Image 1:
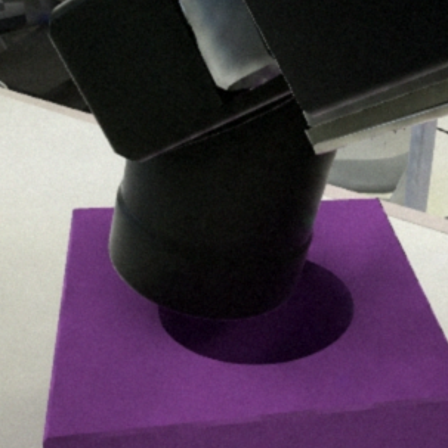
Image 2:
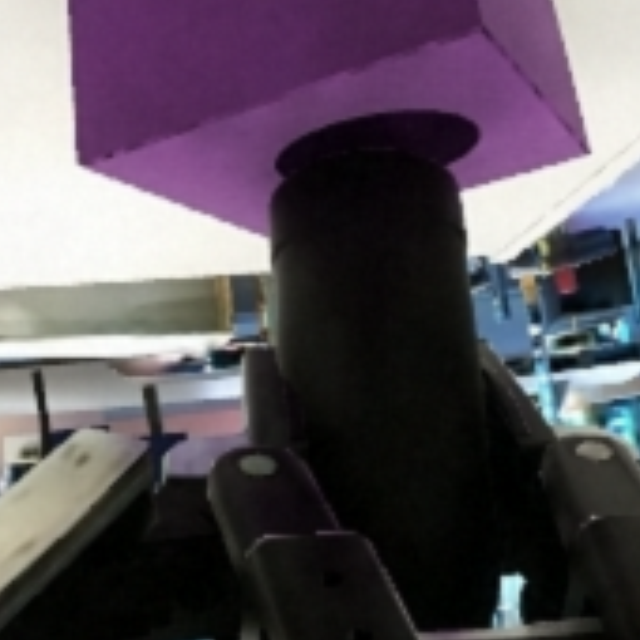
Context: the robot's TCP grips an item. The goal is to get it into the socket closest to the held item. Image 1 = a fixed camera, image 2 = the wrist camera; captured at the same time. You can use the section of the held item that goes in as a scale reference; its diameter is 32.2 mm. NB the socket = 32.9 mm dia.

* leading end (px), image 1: (204, 267)
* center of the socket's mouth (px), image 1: (258, 303)
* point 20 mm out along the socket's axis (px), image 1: (258, 199)
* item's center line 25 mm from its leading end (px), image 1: (236, 139)
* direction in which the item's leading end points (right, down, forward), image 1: [-0.33, 0.80, 0.51]
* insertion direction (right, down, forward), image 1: [-0.11, 0.83, 0.55]
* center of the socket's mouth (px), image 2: (378, 152)
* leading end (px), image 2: (363, 195)
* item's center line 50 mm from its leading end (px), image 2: (387, 490)
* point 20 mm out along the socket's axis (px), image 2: (397, 275)
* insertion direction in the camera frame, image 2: [-0.08, -0.94, 0.33]
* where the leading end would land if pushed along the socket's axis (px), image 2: (360, 176)
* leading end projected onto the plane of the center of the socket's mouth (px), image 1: (205, 283)

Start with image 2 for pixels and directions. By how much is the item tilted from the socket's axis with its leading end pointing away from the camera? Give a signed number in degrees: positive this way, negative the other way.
13

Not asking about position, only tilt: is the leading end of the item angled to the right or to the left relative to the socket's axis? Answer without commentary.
right

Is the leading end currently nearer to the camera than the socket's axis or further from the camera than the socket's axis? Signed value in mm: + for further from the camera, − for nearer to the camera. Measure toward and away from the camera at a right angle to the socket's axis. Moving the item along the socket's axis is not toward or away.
10.2

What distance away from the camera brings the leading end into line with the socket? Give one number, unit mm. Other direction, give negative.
-10.2

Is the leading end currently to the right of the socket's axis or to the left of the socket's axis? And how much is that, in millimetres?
left, 3.4 mm

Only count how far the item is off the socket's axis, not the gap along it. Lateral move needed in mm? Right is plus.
3.4 mm

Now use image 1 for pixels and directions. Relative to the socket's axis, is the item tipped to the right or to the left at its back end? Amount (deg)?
right, 13°
